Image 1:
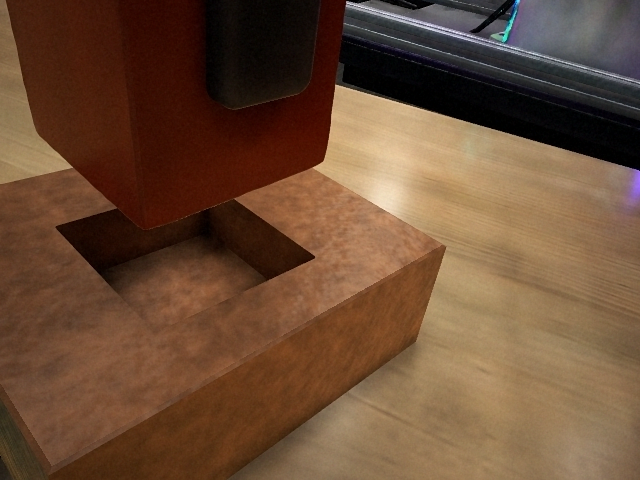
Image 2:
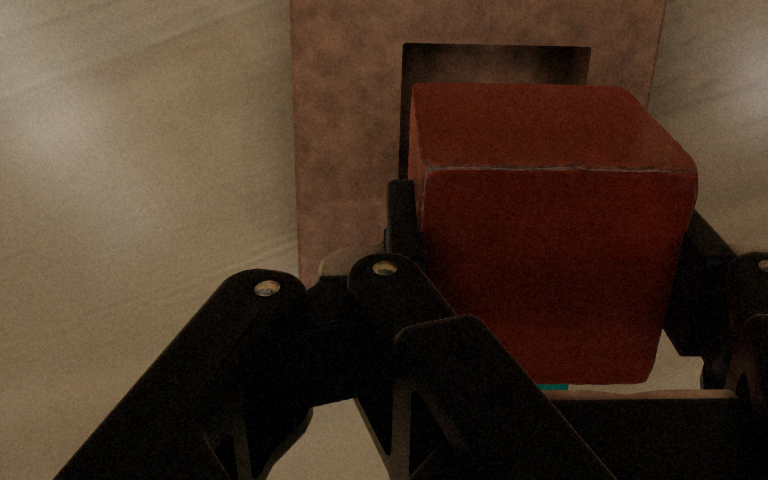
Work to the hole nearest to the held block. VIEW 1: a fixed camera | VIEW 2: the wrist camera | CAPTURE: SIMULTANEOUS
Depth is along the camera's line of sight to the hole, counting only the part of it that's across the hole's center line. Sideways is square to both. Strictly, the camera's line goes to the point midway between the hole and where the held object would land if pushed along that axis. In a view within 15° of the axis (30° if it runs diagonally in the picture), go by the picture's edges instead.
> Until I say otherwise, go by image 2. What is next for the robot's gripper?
Swing the held block's tail end 4 degrees nearer to the camera, pivoting on its leading end. Move the held block 3 mm nearer to the camera. Then slide it straight in.
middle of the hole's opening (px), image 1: (187, 242)
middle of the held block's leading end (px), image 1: (182, 149)
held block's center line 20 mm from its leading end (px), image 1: (178, 69)
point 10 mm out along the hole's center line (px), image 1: (187, 211)
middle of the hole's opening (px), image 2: (489, 134)
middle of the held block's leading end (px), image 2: (507, 179)
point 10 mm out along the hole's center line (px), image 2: (493, 145)
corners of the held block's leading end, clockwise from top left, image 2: (410, 80), (624, 84), (590, 264), (403, 262)
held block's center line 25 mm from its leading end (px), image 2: (524, 225)
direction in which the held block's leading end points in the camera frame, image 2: [-0.01, -0.49, 0.87]
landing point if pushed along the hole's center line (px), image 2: (492, 143)
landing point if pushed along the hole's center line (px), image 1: (182, 247)
